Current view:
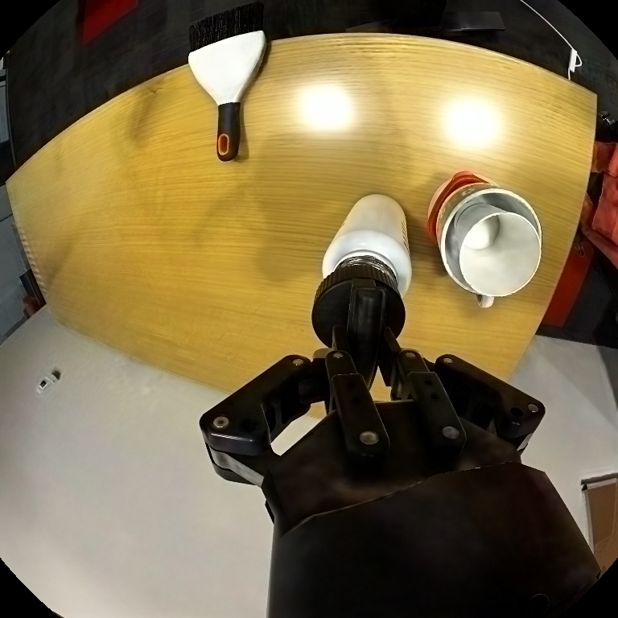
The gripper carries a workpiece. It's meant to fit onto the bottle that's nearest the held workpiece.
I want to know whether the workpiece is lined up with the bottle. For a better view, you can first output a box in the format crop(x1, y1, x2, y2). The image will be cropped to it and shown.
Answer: crop(290, 190, 510, 410)
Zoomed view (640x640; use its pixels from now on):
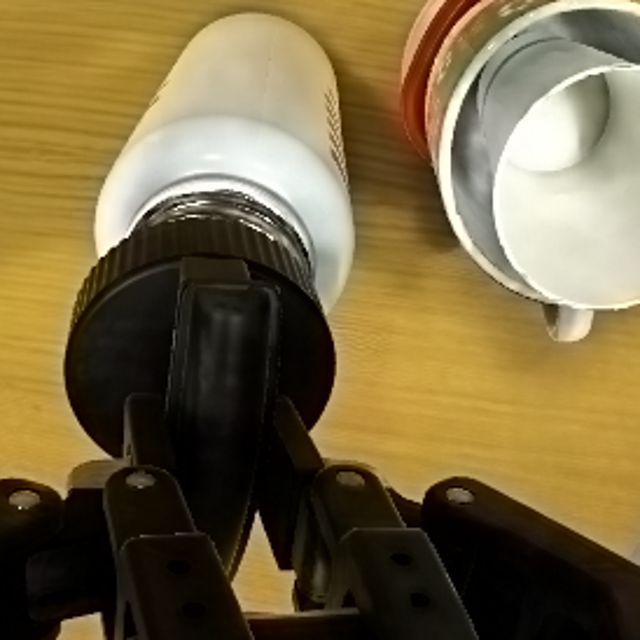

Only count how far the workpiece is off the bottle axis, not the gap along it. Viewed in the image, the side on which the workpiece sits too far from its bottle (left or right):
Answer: Left

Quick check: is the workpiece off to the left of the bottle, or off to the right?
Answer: It's off to the left.

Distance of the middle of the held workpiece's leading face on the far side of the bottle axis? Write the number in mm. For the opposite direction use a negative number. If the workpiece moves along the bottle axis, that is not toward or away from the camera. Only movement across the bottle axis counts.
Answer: -7

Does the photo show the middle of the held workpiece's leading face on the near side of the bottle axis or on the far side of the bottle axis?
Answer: Near side

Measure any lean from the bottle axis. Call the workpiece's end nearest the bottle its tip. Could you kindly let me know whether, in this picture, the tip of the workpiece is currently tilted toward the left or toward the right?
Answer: The tip is tilted toward the left.

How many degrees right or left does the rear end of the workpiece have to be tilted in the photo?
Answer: 10° left.

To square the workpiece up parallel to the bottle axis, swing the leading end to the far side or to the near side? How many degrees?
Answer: 4 deg to the near side

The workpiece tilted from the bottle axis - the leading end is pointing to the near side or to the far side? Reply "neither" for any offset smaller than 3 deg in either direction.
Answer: Far side

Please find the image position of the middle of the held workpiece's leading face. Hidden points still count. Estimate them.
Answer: (196, 332)

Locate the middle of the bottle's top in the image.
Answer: (210, 300)

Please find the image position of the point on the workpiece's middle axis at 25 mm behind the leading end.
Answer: (201, 386)

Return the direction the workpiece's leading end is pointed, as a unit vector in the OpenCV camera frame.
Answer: [0.10, -0.54, 0.84]

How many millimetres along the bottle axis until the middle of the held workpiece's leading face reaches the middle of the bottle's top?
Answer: 29 mm

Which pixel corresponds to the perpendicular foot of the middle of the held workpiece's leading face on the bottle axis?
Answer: (197, 353)

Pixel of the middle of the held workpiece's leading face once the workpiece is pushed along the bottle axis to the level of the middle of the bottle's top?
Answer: (210, 280)
